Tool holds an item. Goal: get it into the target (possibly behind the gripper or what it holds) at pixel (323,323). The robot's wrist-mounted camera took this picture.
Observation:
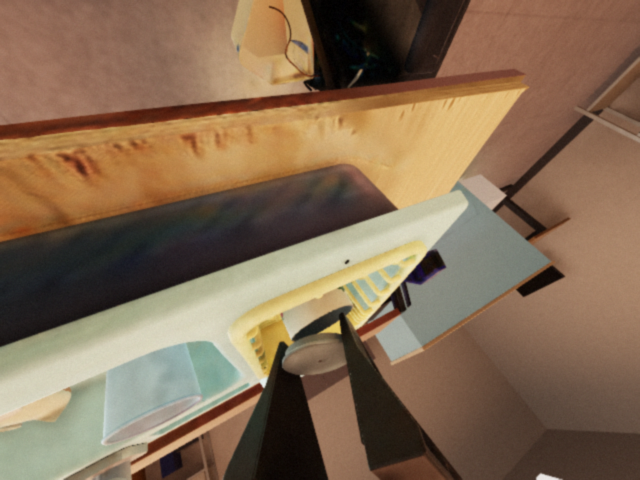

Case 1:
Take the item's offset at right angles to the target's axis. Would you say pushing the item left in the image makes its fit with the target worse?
Yes
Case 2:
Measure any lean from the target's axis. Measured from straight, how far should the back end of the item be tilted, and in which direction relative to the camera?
17°, away from the camera
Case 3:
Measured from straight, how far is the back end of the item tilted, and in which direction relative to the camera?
17°, toward the camera
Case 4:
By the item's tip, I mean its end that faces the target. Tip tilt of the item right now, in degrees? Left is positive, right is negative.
-15°
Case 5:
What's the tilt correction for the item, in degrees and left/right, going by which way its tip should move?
15° left
